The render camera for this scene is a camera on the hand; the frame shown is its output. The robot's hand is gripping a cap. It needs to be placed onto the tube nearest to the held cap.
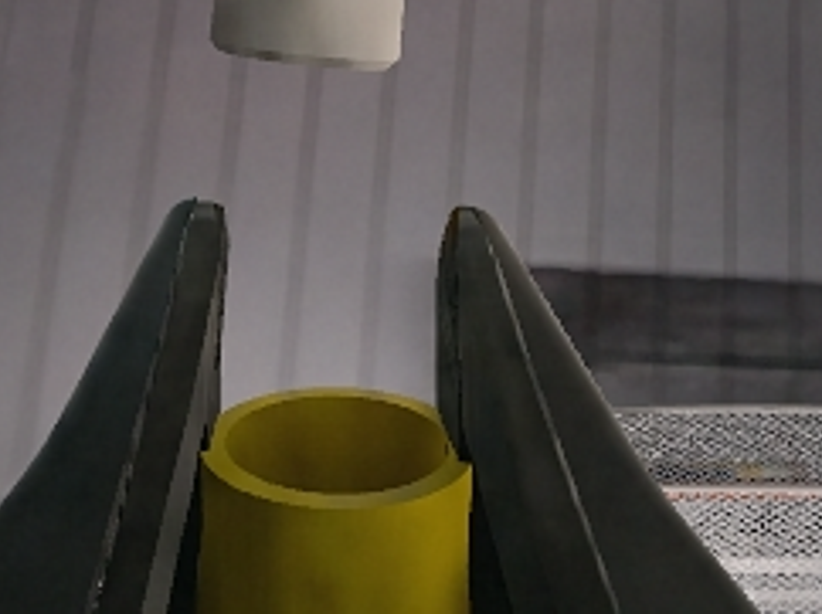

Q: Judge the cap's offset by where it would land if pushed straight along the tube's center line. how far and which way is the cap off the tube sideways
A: 6.8 mm right
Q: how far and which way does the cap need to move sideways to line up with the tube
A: 6.8 mm left
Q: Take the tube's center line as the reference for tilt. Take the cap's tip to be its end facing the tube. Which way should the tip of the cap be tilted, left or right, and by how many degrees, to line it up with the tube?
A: Right, 6 degrees
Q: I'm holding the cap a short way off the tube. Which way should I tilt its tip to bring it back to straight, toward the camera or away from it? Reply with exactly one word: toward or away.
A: toward
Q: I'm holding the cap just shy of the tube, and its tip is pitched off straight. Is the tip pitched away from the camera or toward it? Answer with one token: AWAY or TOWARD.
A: AWAY
